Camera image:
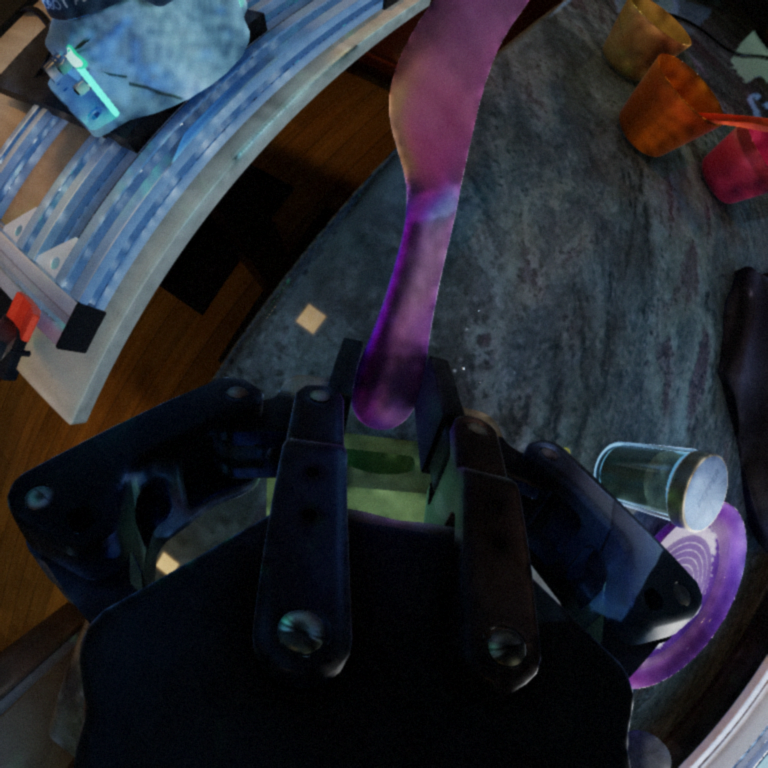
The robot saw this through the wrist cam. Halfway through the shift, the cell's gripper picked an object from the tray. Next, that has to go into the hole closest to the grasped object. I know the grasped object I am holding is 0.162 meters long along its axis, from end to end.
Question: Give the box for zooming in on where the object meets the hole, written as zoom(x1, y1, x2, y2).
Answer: zoom(210, 170, 530, 490)
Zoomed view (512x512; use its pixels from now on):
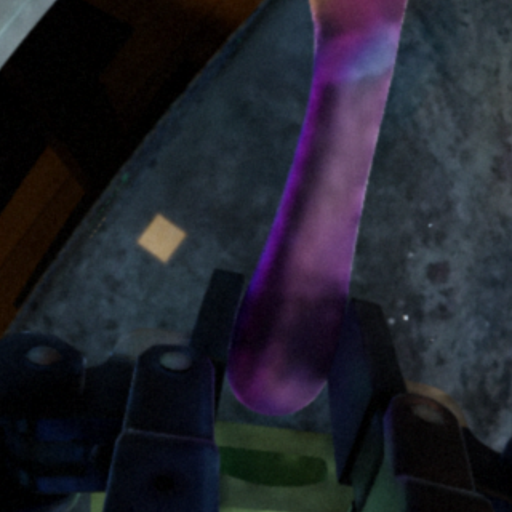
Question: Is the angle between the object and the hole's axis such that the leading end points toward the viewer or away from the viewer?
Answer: Away
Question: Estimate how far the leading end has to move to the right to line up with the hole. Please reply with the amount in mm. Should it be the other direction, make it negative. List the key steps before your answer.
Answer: Leading end at (270, 406), hole at (272, 468)
Gap along the axis ≈ 17.0 mm
Pushed straight in, it lands at (257, 460)
Its miss has a component of 16.9 px to the left
Scale that way ≈ 4.0 px/mm
Offset = 16.9 / 4.0 = 4.2 mm
Answer: 4.2
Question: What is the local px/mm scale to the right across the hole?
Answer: 4.0
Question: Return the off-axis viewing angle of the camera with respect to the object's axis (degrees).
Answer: 46
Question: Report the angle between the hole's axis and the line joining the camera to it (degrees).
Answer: 50
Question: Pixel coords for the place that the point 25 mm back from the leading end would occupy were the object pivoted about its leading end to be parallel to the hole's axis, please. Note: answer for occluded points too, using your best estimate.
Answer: (293, 313)
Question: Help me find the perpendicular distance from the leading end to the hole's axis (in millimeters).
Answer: 4.5
